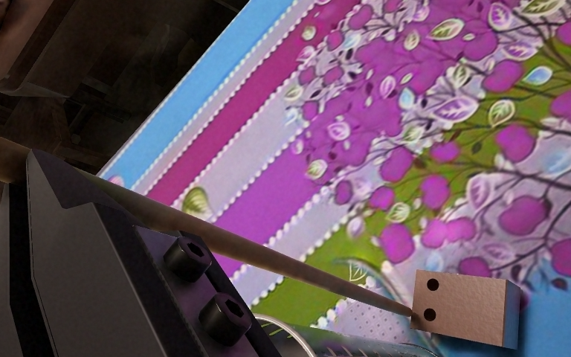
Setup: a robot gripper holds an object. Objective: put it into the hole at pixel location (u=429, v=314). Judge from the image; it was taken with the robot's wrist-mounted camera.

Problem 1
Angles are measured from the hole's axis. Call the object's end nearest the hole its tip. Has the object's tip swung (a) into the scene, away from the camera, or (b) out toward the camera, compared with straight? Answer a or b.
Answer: a

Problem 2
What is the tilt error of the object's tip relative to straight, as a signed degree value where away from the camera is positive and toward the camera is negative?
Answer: +4°

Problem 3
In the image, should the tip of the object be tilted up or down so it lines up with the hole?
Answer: up

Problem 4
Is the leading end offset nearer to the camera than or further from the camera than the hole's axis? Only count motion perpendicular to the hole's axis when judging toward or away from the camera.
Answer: further
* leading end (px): (409, 312)
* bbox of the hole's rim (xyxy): [423, 308, 436, 321]
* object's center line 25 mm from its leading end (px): (393, 306)
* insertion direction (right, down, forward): [0.61, 0.32, 0.73]
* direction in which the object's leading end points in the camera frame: [0.54, 0.35, 0.77]
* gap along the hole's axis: 4 mm
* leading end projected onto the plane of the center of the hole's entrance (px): (412, 313)
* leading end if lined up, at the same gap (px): (427, 314)
